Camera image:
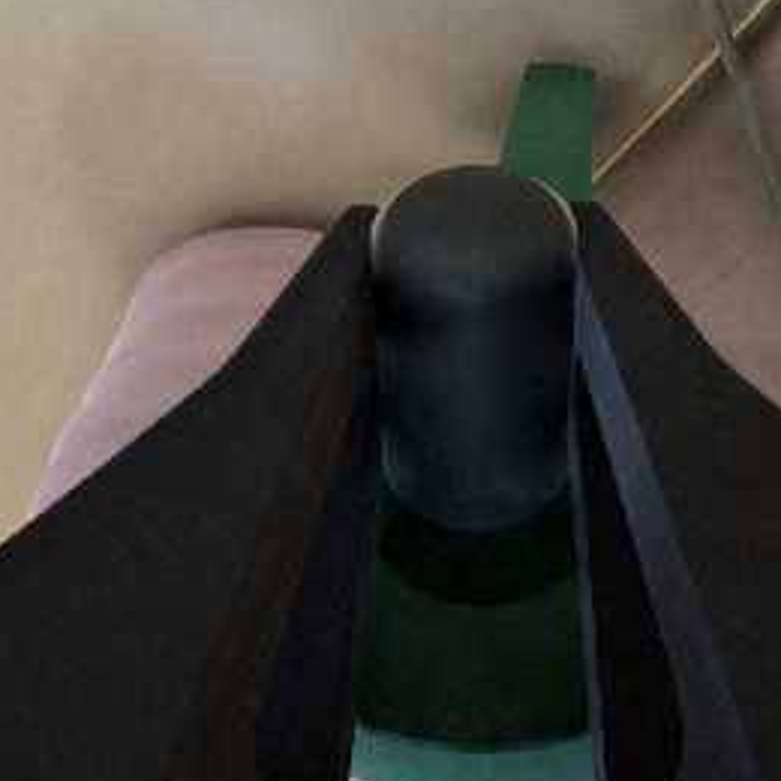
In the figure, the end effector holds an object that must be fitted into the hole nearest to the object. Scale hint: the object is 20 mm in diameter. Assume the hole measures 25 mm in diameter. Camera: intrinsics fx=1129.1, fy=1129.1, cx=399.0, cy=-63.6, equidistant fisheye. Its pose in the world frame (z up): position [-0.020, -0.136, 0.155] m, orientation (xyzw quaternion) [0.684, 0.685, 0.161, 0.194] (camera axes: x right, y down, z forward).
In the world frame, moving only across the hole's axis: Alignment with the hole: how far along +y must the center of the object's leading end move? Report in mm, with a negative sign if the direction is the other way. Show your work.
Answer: Move right ≈ 0.8 mm, along [-0.02, 1.00, 0.03]
Move farther from the camera ≈ -3.7 mm, along [0.00, 0.03, -1.00]
y: 0.8 × 1.0 + -3.7 × 0.03 = 0.7 mm
=> 0.7

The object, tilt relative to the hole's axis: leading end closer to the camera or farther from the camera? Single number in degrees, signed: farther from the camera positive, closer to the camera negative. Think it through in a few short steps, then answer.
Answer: If it were straight, the object would be seen about 35° from end-on
It's seen about 36° from end-on
Its rear end leans 36 - 35 = 1° farther from the camera, so its leading end points closer to the camera
=> -1

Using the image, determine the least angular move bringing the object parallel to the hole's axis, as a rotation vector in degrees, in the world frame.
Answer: [0, 1, -1]

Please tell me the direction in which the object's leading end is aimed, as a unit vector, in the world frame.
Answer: [1.00, 0.04, 0.02]

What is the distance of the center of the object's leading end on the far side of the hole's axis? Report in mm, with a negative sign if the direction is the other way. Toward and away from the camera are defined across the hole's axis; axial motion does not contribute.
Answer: 3.7

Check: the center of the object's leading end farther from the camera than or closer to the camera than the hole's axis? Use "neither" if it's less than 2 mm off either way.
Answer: farther
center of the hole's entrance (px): [482, 505]
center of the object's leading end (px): [476, 456]
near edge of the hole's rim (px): [479, 606]
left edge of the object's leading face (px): [382, 454]
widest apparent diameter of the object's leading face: 188 px
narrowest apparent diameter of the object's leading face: 147 px
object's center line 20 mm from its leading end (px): [475, 334]
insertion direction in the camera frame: [0.03, 0.87, 0.48]
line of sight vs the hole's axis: 32 deg
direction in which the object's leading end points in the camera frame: [0.05, 0.88, 0.46]
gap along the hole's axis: 4.3 mm
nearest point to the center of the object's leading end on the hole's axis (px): [483, 484]
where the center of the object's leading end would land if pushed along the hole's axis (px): [476, 478]
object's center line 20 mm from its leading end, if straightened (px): [479, 338]
